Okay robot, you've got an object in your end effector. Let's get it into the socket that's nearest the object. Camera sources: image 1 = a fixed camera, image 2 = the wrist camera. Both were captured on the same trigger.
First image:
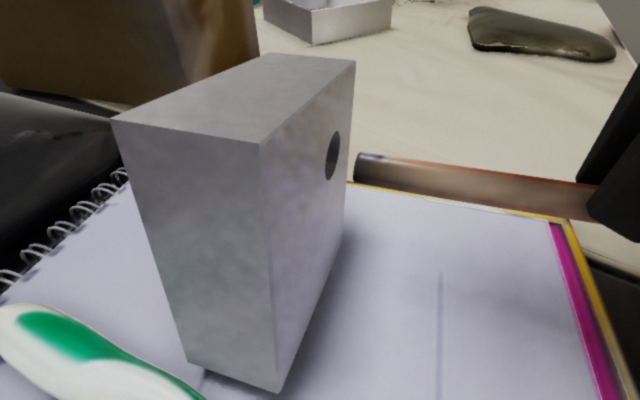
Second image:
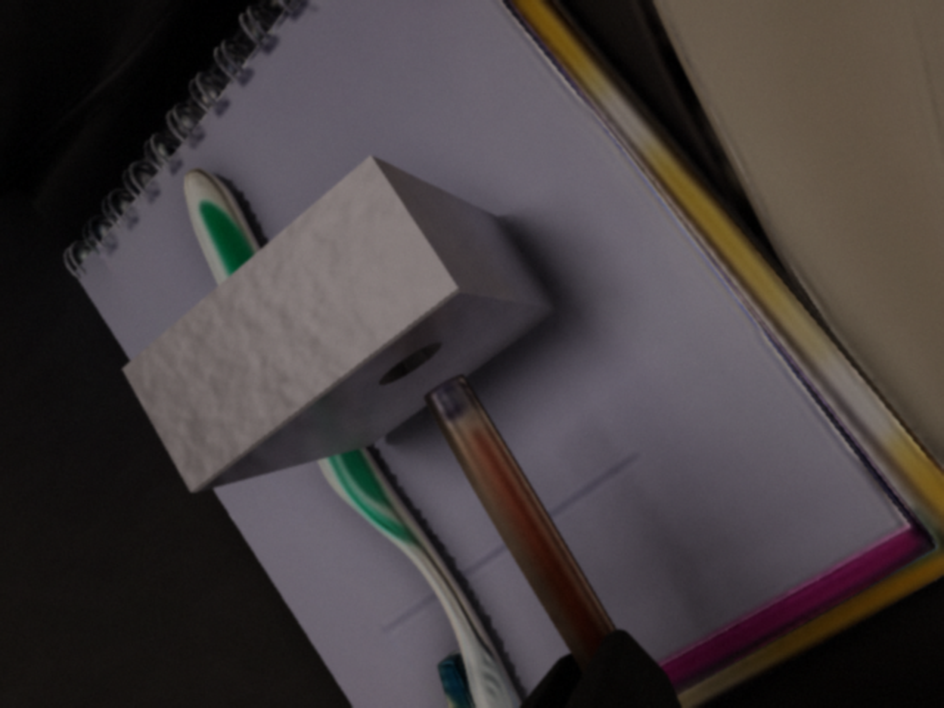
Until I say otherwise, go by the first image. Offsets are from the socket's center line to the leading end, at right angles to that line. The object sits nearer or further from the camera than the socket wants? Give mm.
Further, 3.4 mm.
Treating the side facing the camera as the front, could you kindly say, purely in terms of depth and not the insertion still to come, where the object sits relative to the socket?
Behind it
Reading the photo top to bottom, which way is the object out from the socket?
Toward the bottom
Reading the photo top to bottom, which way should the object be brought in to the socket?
Toward the top
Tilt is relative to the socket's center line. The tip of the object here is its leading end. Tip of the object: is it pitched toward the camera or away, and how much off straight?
Away, 2.0°
